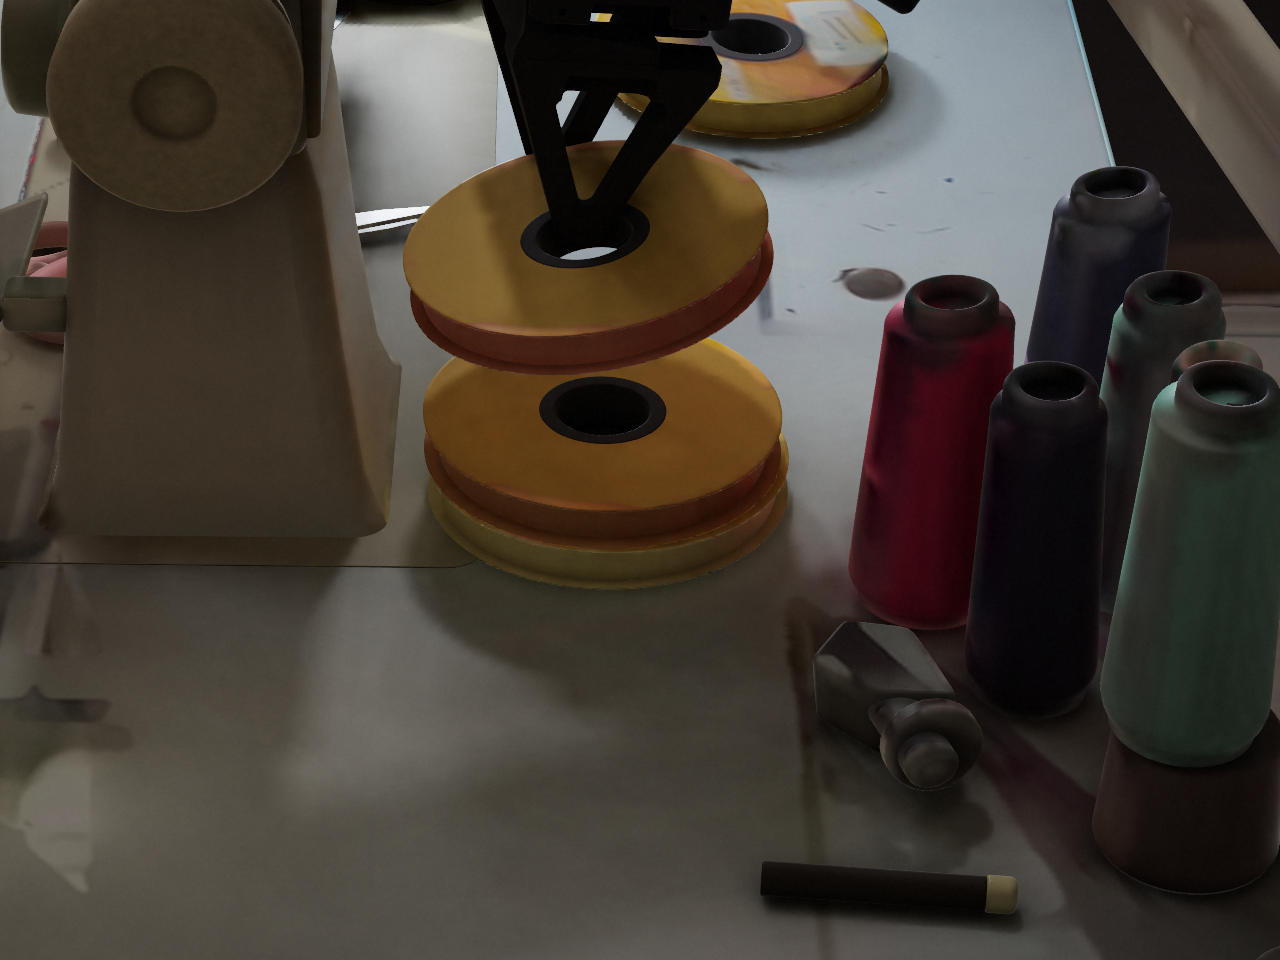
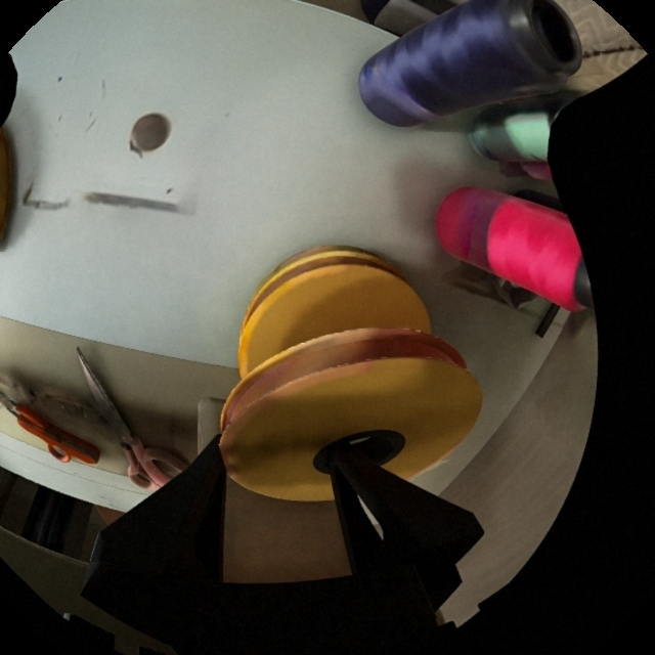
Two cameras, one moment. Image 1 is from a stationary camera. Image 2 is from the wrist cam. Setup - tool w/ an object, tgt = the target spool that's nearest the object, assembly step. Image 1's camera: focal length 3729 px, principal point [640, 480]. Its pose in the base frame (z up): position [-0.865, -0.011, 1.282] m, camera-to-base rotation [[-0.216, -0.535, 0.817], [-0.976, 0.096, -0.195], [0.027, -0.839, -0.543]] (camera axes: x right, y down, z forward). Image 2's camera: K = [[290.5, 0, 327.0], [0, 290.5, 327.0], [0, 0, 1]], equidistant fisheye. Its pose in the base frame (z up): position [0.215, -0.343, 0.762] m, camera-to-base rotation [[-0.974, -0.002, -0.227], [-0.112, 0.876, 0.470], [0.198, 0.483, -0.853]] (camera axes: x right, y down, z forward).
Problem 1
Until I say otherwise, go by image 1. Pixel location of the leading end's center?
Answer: [591, 273]
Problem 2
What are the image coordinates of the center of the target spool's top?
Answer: [602, 409]
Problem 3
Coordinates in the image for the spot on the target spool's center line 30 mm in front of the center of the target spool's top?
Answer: [604, 331]
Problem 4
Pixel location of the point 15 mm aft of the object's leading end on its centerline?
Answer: [585, 234]
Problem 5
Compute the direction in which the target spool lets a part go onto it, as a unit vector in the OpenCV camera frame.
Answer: [-0.03, 0.84, 0.54]
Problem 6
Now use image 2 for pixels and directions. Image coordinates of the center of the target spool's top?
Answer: [341, 362]
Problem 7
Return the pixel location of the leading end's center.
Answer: [352, 427]
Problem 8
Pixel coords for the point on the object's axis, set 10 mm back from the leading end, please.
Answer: [357, 445]
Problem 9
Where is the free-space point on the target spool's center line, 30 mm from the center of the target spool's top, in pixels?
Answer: [355, 395]
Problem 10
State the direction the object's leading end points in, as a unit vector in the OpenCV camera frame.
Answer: [-0.18, -0.61, 0.77]
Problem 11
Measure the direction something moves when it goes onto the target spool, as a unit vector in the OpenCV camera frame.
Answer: [-0.20, -0.48, 0.85]
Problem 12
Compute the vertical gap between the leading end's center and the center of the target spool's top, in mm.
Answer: 49.2 mm
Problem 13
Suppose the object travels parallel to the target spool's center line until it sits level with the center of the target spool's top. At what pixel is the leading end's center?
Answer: [331, 367]
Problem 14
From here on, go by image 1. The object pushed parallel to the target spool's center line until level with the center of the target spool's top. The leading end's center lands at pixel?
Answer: [588, 401]
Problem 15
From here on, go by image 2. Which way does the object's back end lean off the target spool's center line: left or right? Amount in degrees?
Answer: left, 4°
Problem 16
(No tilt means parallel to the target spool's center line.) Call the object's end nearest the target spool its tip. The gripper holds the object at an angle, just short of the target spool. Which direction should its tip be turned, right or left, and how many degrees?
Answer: Left, 4 degrees
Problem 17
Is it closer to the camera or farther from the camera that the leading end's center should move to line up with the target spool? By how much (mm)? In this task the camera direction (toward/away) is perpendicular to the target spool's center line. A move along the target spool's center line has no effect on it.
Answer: closer, 0.8 mm
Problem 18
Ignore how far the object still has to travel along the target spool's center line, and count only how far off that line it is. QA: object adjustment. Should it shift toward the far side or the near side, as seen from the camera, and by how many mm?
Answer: Near side, 0.8 mm
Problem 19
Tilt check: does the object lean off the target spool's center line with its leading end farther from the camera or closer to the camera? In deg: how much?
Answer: closer, 8°
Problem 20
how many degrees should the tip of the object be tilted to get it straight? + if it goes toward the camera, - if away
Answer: -8°
